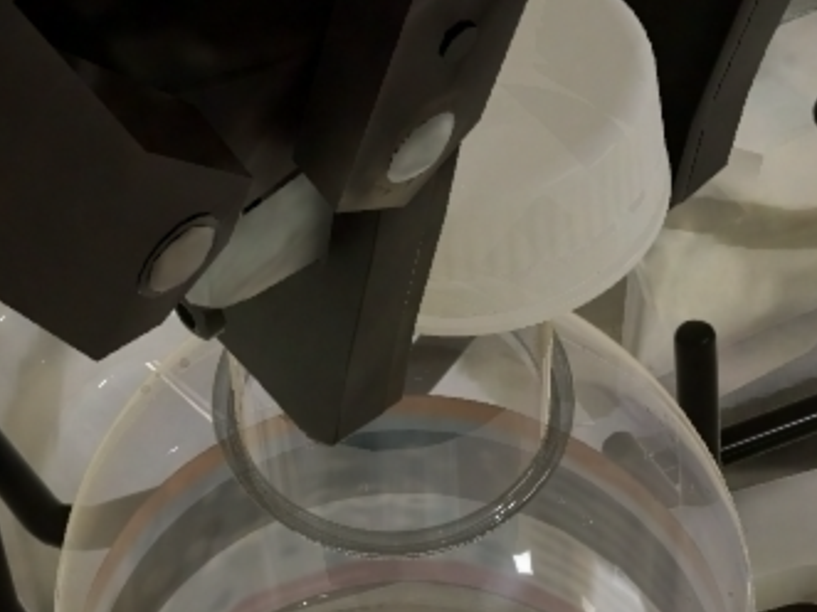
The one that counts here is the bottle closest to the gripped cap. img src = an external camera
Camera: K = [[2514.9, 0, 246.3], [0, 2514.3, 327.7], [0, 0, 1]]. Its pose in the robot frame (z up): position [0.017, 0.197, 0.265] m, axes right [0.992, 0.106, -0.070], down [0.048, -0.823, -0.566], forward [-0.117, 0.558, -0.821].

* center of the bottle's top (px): (393, 391)
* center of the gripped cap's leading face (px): (475, 195)
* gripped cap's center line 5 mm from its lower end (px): (467, 146)
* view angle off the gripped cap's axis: 47°
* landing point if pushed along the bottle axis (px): (474, 323)
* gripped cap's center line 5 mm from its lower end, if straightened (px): (475, 153)
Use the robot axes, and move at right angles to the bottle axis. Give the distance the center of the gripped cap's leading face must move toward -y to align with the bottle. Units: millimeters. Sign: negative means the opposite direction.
7
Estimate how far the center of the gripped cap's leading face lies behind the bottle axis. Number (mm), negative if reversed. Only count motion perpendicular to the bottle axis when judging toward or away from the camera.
6
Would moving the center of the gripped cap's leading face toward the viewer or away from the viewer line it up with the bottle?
toward
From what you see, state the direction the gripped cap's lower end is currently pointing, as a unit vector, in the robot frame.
[0.13, -0.15, -0.98]
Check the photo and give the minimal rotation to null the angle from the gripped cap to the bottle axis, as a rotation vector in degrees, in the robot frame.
[9, 7, 0]
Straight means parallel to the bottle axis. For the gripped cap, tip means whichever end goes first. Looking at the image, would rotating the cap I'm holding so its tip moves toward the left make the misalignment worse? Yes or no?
No
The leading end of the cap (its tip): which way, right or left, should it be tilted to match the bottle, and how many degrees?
Left, 7°
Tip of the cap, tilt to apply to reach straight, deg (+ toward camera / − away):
-9°
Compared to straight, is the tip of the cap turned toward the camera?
Yes
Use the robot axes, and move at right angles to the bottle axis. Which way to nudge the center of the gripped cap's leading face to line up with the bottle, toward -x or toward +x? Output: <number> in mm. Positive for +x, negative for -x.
-6
